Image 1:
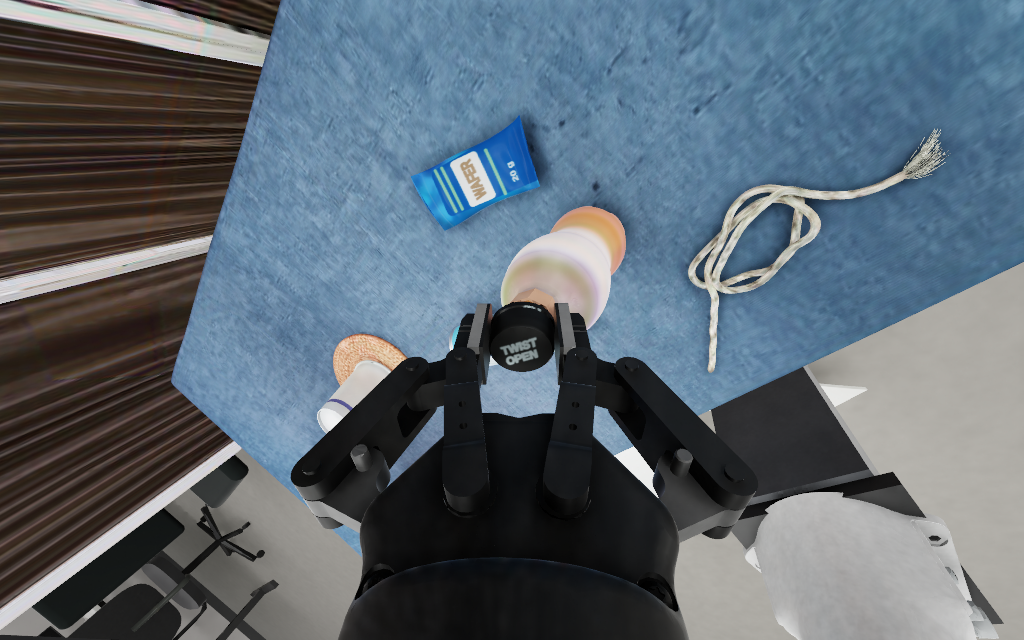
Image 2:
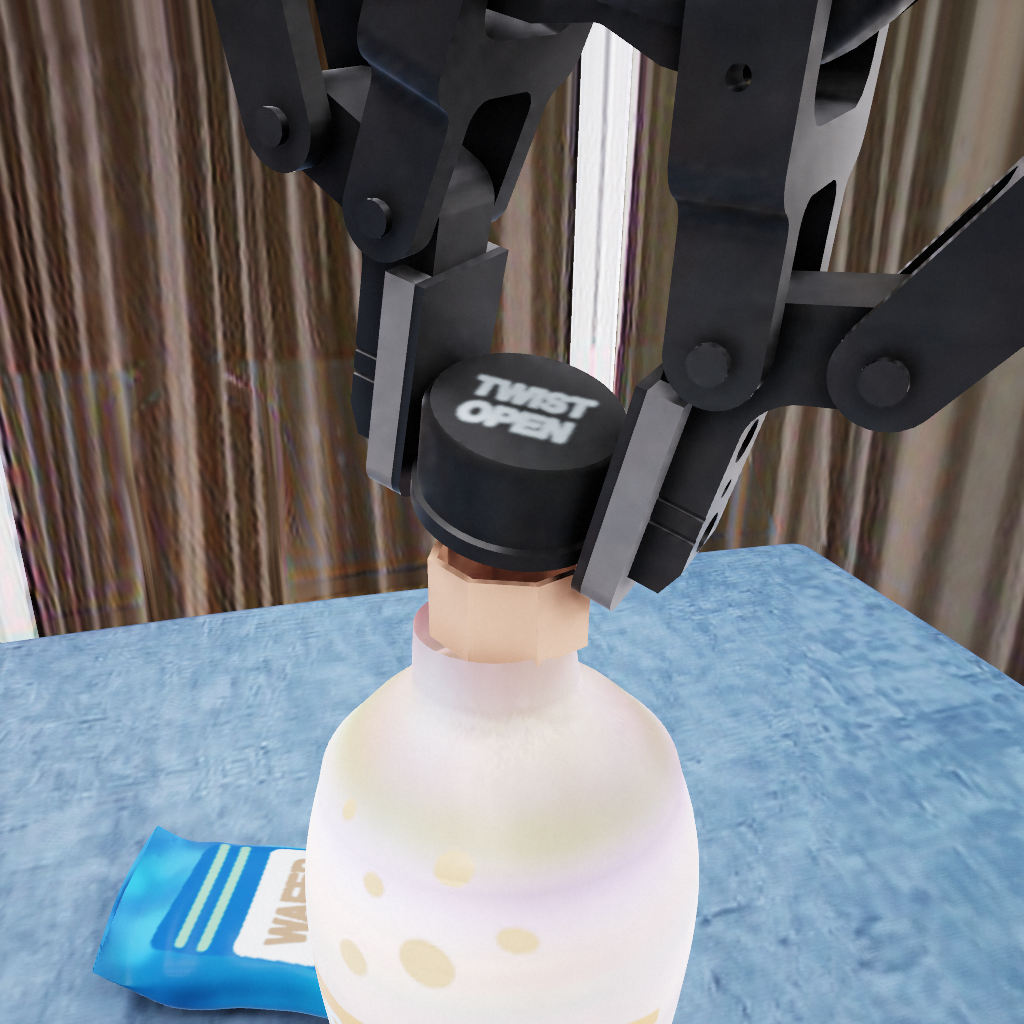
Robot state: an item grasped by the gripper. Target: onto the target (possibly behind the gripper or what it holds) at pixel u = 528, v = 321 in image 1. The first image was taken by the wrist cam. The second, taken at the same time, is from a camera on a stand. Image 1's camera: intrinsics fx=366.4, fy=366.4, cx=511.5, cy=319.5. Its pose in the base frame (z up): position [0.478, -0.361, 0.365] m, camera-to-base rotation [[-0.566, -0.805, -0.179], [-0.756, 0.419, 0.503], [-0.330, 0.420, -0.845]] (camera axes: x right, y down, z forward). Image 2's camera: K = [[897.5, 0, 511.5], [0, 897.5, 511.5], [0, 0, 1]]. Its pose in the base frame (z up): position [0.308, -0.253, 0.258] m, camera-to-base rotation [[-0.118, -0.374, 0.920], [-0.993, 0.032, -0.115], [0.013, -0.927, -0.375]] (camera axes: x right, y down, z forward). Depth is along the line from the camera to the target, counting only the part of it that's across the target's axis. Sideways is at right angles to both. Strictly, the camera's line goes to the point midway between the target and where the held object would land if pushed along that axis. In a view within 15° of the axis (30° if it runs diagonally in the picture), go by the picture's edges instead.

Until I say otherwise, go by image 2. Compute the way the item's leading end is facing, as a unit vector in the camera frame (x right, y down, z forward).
[-0.15, 0.74, 0.65]
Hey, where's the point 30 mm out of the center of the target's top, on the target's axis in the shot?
(515, 363)
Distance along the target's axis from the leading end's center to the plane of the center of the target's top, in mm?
8.7 mm
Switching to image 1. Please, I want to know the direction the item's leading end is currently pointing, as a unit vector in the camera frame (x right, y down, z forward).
[0.04, -0.63, 0.78]
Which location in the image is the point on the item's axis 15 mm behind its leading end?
(522, 347)
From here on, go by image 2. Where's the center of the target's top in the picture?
(512, 549)
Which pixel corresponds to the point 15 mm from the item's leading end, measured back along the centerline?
(529, 419)
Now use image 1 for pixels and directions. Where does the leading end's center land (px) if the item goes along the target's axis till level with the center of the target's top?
(527, 320)
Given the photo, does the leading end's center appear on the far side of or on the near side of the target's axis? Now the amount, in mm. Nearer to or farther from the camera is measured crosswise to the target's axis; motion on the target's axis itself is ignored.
near side, 0.5 mm
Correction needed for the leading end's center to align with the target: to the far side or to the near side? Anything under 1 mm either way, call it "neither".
neither
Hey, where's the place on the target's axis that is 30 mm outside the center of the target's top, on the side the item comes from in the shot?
(509, 349)
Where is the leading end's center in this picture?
(522, 327)
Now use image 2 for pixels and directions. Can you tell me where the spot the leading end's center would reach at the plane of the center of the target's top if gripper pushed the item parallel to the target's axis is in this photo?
(513, 547)
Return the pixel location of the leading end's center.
(514, 497)
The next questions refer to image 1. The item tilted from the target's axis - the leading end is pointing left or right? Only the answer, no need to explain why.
left
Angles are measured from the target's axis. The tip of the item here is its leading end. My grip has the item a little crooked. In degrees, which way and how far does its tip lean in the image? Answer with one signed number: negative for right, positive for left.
20°
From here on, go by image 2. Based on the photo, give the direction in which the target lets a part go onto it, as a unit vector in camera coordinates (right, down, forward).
[-0.01, 0.93, 0.38]
